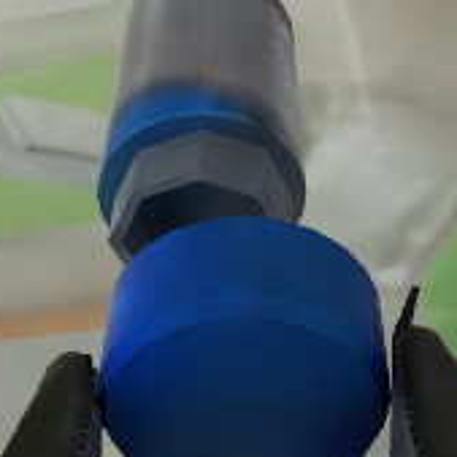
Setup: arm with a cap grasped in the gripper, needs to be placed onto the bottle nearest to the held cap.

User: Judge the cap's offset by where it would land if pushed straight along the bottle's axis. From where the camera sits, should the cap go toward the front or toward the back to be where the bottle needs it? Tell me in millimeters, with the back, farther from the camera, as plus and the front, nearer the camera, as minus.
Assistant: +8.1 mm
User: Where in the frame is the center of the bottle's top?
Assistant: (200, 241)
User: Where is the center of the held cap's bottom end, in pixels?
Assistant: (244, 318)
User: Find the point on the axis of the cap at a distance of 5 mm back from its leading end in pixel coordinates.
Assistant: (244, 365)
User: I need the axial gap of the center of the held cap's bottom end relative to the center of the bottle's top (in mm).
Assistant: 16.8 mm
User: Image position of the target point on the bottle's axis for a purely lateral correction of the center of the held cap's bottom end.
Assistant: (194, 376)
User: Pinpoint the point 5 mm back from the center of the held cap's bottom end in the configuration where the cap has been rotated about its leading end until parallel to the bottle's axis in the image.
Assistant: (245, 366)
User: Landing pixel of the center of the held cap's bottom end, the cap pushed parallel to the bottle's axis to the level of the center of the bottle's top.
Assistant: (243, 187)
